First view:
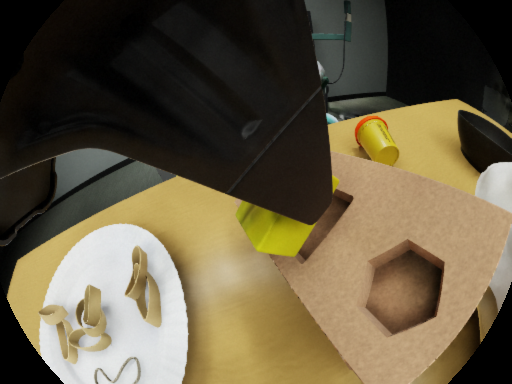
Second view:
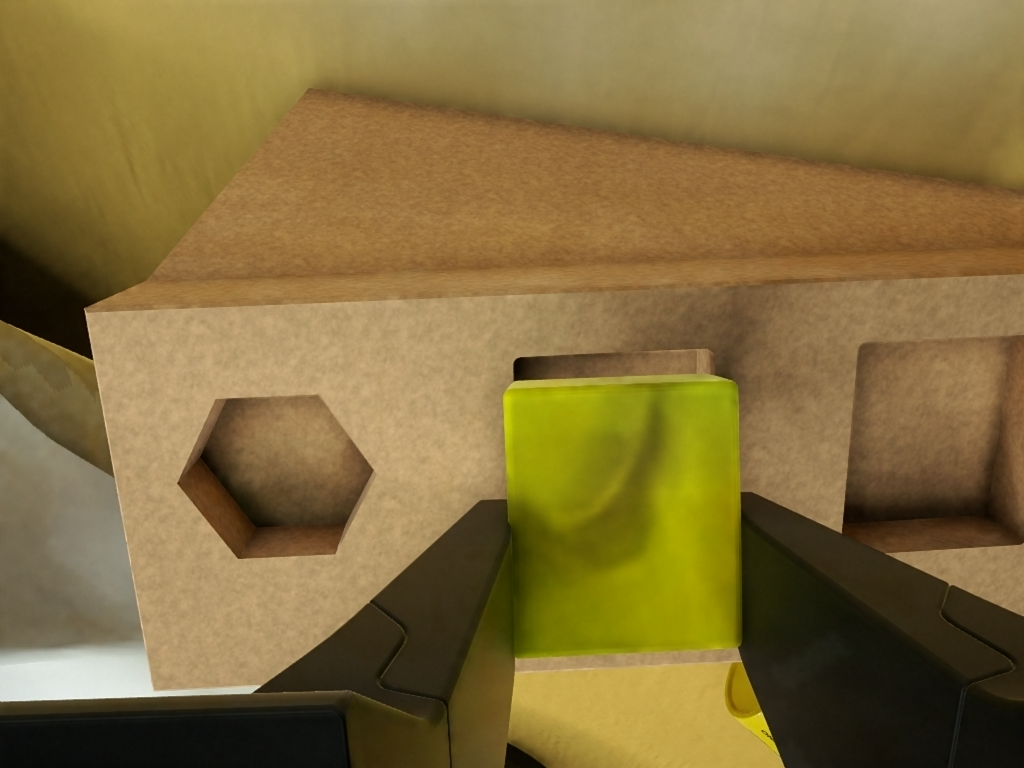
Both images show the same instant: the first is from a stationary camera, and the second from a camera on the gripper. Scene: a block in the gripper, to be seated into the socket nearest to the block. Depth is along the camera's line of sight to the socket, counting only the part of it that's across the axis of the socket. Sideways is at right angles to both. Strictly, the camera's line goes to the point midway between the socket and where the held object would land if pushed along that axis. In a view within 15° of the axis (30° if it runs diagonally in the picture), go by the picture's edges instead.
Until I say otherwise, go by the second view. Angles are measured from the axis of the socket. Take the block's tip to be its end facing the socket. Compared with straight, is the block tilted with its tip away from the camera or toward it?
It's tilted with its tip away from the camera.
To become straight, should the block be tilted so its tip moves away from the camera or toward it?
It should be tilted so its tip moves toward the camera.
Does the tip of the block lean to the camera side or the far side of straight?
It leans to the far side, by 11°.
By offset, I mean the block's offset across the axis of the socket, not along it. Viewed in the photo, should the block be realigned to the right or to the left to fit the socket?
Right
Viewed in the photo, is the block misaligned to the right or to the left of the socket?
Left
